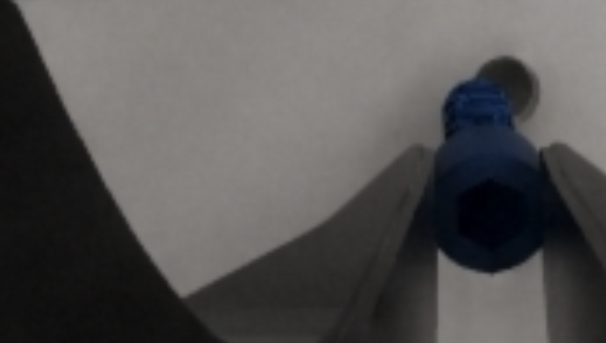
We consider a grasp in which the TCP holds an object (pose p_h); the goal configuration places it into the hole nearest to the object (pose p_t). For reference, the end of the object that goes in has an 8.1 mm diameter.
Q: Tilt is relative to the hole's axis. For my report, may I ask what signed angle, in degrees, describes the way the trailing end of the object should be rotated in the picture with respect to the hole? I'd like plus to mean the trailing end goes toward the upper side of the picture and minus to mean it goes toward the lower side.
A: +18.3°
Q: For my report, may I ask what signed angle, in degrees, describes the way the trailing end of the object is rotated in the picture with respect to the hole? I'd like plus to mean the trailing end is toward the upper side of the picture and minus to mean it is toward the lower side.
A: -18.3°
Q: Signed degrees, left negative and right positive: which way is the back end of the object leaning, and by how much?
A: +1.7°
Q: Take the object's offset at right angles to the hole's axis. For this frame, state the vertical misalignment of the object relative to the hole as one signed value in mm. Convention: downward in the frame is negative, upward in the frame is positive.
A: -1.5 mm
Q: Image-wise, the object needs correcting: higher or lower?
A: Higher
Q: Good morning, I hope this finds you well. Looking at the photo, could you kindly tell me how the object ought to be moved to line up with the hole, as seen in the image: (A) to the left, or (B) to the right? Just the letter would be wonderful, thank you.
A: B
